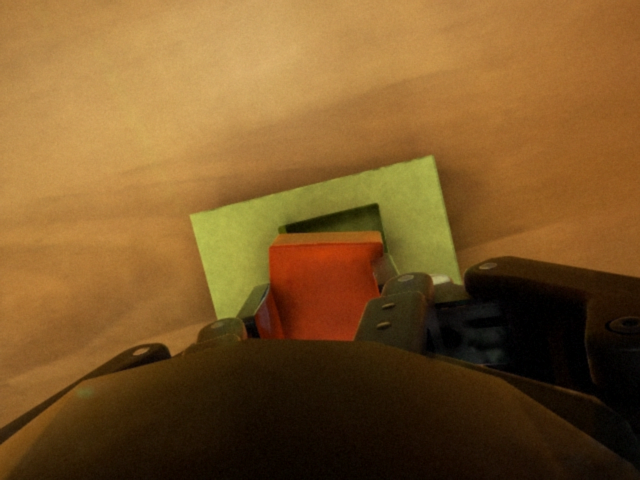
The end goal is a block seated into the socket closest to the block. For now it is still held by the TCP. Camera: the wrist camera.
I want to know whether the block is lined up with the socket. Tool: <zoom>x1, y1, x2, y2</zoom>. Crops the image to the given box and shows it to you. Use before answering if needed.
<zoom>180, 160, 470, 450</zoom>
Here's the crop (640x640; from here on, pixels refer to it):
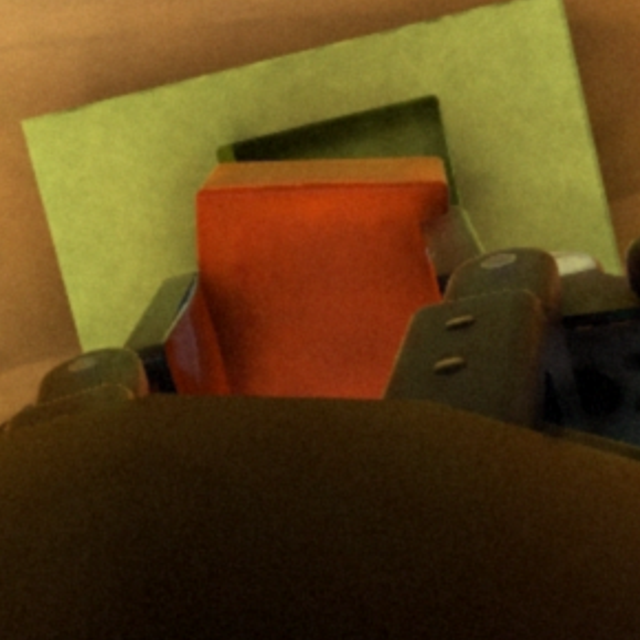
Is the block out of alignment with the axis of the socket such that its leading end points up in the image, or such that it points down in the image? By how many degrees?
Up, 2 degrees
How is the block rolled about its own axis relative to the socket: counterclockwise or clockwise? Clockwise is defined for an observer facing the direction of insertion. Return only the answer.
Clockwise
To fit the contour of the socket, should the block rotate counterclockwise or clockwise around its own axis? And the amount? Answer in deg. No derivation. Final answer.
Counterclockwise, 12 degrees
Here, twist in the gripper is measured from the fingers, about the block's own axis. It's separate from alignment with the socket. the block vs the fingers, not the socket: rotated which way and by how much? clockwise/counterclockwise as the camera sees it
clockwise, 13°
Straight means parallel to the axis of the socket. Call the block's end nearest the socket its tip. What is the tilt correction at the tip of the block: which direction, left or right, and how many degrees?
Right, 2°
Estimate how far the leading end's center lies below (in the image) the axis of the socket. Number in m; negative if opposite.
0.0061
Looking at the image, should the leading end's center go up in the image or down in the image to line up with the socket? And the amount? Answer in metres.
Up, 0.0061 m
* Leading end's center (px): [331, 267]
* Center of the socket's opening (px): [350, 230]
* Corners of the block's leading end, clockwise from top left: [214, 161], [442, 155], [445, 371], [223, 374]
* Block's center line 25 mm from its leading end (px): [326, 306]
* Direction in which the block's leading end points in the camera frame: [0.05, -0.15, 0.99]
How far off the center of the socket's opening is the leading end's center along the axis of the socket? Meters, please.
Hard to tell from nearly end-on: roughly 0.0000 to 0.0120 m. A side view would help.
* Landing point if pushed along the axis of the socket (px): [331, 265]
